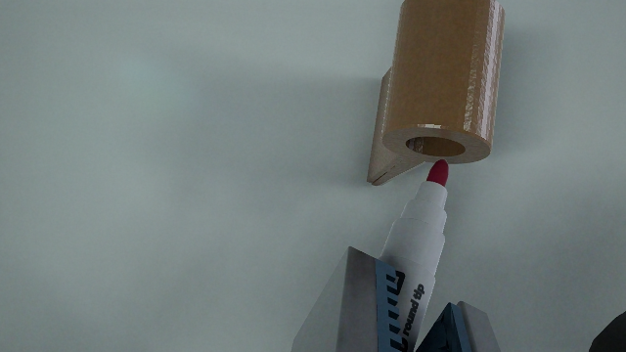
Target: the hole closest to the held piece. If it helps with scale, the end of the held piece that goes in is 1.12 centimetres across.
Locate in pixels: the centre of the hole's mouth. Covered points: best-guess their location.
(435, 146)
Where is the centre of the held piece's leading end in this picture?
(443, 160)
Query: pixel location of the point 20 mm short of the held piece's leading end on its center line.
(415, 240)
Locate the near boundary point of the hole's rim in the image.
(436, 136)
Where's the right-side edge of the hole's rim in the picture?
(465, 150)
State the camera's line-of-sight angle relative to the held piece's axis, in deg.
59°
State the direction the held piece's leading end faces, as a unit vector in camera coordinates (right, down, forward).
[0.37, -0.83, 0.43]
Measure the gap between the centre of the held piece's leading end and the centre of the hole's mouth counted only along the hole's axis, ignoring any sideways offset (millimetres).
2.8 mm
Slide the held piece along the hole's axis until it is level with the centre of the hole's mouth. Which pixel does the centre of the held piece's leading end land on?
(445, 148)
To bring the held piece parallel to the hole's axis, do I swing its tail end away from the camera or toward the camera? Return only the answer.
away
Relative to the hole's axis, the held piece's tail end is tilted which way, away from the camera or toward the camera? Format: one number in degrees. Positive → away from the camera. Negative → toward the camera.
-14
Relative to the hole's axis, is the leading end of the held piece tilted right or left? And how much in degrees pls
right, 10°
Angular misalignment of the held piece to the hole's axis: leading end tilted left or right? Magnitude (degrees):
right, 10°
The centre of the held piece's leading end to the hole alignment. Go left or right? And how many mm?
left, 2.1 mm
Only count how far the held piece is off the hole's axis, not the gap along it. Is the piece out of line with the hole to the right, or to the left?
right
